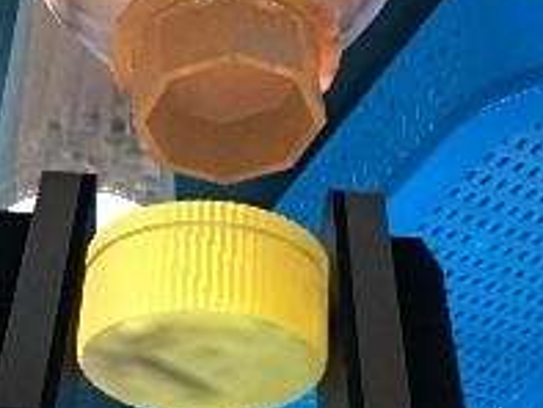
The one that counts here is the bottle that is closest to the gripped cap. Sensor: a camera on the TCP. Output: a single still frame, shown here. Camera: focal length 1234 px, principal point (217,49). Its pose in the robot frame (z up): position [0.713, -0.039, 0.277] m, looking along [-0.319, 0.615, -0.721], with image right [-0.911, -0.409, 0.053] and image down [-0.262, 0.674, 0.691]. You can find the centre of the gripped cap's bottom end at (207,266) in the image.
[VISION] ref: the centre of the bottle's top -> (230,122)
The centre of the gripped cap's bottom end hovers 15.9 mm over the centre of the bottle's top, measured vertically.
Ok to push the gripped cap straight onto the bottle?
Not yet. Tilt the gripped cap's tail end 5 degrees right and 6 degrees closer to the camera, pivoting on its leading end. Shift the gripped cap 4.2 mm right and 8.8 mm closer to the camera. Then push it straight on.

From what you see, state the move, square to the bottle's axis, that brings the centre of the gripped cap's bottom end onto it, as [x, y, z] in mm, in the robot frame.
[0.2, -9.7, 0.0]

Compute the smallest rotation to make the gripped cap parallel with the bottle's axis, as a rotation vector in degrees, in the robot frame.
[8, -2, 0]

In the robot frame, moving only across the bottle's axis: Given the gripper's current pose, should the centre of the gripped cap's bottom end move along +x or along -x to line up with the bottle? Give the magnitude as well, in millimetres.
+x, 0.2 mm

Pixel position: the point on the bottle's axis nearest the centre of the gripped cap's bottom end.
(238,219)

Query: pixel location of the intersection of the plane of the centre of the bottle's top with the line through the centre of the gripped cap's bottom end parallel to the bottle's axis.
(201,169)

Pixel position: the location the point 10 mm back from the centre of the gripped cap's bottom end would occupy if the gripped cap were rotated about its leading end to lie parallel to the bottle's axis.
(211,334)
